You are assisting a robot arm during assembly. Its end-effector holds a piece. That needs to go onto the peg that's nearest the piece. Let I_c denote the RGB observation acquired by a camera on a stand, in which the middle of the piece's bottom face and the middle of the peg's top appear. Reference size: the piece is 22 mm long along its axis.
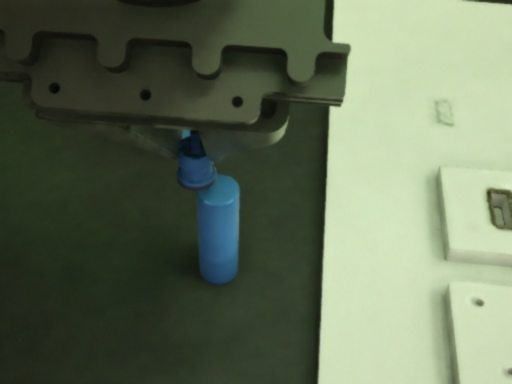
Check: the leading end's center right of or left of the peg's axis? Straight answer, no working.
Left

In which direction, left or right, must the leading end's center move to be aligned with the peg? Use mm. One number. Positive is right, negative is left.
8

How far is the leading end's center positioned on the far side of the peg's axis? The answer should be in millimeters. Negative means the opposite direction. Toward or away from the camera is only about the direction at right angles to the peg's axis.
1

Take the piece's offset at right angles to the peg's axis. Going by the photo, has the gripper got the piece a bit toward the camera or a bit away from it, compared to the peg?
A bit away from the camera, 1 mm.

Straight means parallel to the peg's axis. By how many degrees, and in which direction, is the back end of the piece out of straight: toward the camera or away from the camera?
3°, away from the camera

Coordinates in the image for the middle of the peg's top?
(217, 188)

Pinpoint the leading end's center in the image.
(196, 178)

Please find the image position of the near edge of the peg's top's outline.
(218, 204)

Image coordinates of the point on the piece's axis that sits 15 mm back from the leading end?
(195, 146)

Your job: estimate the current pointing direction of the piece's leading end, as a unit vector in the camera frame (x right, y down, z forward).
[-0.04, 0.72, 0.69]

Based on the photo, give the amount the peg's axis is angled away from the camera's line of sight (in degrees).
44

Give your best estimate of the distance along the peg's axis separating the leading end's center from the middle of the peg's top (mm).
5

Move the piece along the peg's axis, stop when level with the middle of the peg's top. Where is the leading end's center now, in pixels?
(197, 187)
